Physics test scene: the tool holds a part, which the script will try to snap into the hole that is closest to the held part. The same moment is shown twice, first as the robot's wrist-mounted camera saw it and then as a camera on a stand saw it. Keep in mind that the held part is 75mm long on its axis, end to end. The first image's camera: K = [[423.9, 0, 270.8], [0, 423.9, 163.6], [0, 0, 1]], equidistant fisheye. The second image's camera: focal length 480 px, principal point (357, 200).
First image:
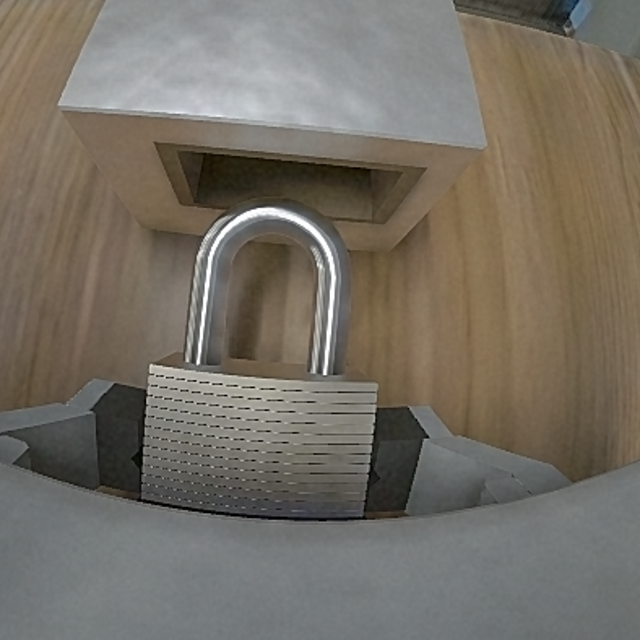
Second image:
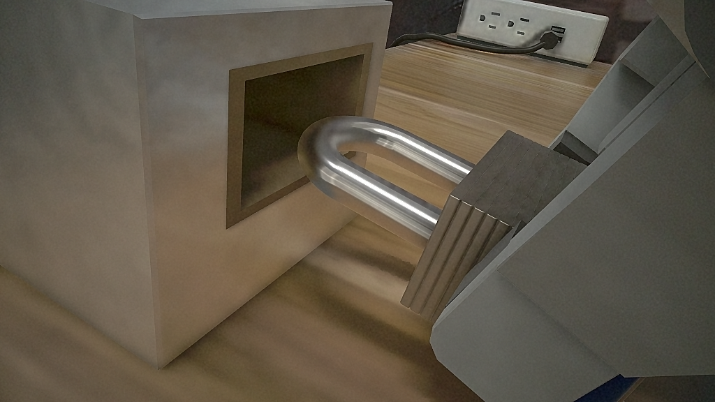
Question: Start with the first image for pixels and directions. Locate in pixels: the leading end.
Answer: (278, 197)

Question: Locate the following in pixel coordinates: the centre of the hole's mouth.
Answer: (286, 189)

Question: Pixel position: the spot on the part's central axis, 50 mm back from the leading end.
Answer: (258, 430)

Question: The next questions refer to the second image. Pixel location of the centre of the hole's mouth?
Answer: (309, 124)

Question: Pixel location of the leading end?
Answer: (311, 129)

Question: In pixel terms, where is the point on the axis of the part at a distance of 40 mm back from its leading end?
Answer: (476, 215)

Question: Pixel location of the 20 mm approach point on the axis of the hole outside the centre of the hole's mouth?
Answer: (388, 151)

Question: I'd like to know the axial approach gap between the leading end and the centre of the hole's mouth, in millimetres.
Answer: 1.8 mm

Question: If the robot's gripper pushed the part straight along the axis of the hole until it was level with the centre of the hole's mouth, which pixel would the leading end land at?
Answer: (304, 127)

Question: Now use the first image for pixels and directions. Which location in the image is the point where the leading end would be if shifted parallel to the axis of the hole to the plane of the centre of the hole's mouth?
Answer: (279, 189)

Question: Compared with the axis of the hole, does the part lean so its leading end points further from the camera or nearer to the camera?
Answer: nearer

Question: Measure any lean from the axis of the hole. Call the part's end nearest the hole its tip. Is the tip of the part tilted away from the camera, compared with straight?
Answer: No

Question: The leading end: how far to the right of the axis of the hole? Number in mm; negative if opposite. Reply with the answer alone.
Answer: -1.6

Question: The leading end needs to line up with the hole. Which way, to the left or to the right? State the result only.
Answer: right

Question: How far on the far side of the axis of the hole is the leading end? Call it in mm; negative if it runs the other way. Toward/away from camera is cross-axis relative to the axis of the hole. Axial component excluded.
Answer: 0.3

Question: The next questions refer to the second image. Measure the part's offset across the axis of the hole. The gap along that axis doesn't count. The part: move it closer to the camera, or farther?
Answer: Farther

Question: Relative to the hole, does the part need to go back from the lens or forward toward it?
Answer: Back from the lens, 1.3 mm.
